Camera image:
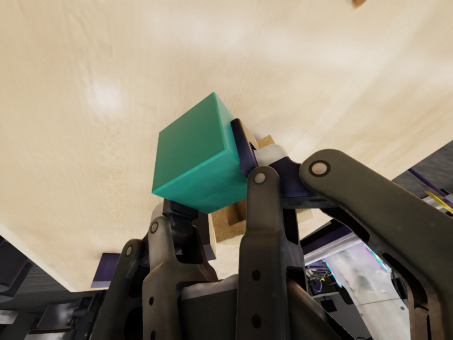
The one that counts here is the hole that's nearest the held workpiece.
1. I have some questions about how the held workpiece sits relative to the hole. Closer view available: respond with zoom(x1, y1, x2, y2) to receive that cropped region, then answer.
zoom(180, 90, 350, 260)
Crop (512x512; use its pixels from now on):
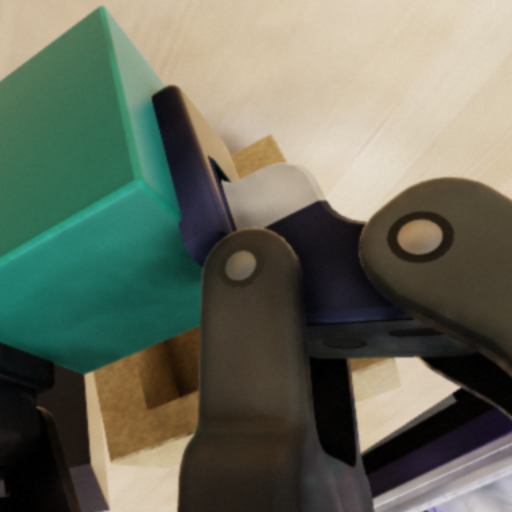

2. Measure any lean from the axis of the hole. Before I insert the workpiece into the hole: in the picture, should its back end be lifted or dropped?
Dropped

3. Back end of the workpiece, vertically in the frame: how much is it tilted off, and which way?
3.4°, up

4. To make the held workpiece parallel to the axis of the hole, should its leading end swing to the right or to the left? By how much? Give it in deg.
Left, 4.9°

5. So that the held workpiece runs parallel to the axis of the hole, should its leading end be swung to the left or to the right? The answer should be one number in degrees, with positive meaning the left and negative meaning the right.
4.9

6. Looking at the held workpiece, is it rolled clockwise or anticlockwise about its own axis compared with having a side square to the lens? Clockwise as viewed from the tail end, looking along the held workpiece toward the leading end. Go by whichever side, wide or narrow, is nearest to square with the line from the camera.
Clockwise

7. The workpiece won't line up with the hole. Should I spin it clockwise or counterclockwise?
Spin it 2.6° counterclockwise.

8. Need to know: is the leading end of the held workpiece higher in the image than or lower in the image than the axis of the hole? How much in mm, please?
Higher, 1.9 mm

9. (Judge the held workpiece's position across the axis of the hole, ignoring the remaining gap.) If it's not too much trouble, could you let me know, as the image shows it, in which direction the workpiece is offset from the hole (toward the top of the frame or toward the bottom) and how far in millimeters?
Toward the top of the frame, 1.9 mm
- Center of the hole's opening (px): [198, 298]
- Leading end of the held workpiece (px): [149, 254]
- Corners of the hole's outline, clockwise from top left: [111, 264], [245, 196], [314, 345], [147, 410]
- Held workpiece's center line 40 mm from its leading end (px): [32, 162]
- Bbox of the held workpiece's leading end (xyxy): [69, 142, 265, 376]
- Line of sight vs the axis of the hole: 27.9°
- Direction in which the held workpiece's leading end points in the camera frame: [0.53, 0.43, 0.73]
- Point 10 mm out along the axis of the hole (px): [185, 287]
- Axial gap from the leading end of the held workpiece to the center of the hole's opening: 29.4 mm
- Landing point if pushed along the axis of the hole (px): [195, 292]
